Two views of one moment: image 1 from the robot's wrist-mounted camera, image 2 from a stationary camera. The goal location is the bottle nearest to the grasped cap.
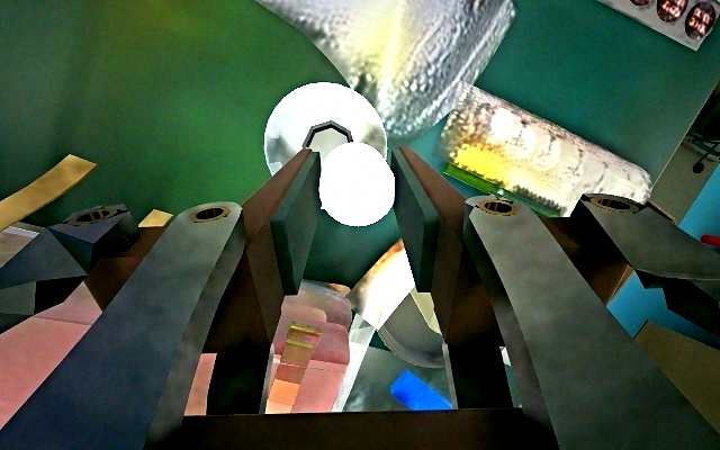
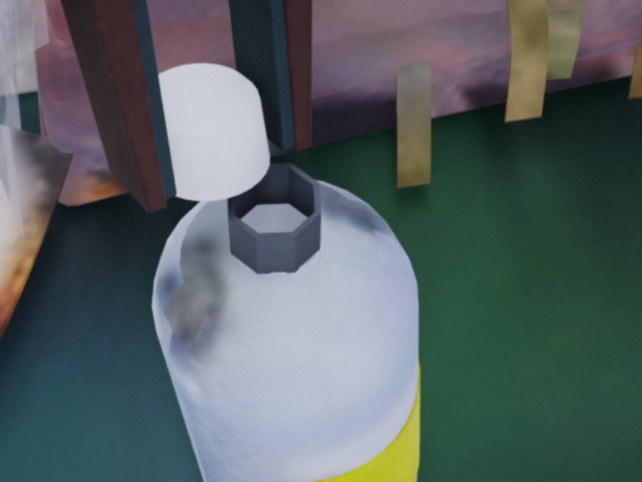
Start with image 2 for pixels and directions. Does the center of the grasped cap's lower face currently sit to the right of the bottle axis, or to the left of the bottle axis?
left
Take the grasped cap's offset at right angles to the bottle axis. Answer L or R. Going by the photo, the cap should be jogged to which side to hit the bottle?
R
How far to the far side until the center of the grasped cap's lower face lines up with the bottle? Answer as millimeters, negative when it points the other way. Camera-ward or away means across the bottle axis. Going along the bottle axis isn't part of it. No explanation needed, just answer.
-5.6
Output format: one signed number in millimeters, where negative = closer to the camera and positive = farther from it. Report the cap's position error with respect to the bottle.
5.6
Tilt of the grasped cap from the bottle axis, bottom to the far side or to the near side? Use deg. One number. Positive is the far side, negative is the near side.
-12
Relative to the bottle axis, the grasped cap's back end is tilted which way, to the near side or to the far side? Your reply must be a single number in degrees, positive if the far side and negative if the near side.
12
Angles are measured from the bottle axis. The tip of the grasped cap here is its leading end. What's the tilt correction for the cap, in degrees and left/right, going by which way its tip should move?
2° left
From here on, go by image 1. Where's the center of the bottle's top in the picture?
(329, 149)
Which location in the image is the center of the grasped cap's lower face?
(354, 177)
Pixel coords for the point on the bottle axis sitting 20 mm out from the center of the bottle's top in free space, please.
(328, 146)
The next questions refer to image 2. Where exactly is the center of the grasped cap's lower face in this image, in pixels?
(209, 161)
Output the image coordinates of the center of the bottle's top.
(274, 199)
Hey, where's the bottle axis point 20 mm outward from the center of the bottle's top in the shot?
(273, 145)
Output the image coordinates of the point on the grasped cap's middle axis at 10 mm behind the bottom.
(206, 127)
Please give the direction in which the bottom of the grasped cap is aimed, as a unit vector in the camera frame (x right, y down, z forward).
[0.03, 0.73, 0.68]
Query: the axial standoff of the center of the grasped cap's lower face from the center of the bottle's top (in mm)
8.3
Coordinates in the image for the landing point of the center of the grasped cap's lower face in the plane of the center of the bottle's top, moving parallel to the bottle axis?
(211, 183)
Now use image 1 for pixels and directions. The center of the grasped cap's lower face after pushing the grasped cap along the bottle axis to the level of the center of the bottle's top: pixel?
(353, 176)
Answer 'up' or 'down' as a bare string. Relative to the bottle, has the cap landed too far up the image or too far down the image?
down
